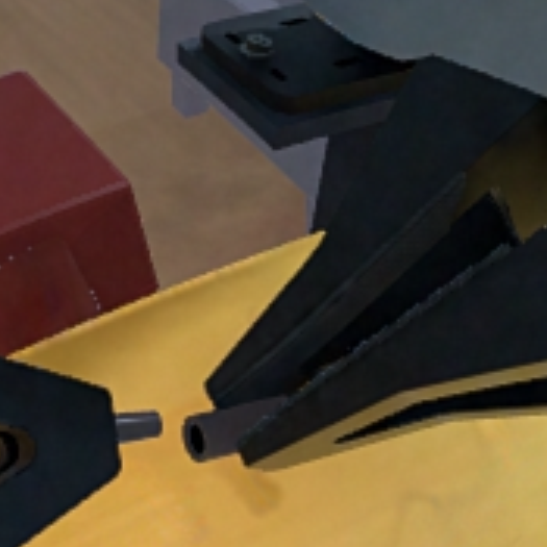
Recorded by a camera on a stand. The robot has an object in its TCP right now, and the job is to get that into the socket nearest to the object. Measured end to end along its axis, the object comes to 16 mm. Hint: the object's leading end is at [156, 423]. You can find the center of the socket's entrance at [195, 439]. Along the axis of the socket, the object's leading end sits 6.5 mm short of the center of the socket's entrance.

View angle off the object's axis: 64°
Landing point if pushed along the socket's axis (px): [189, 416]
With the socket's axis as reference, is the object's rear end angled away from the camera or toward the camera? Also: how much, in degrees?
Can't tell exactly from this view: probably between 15° toward and 14° away. I'd look again from closer, or from another side.
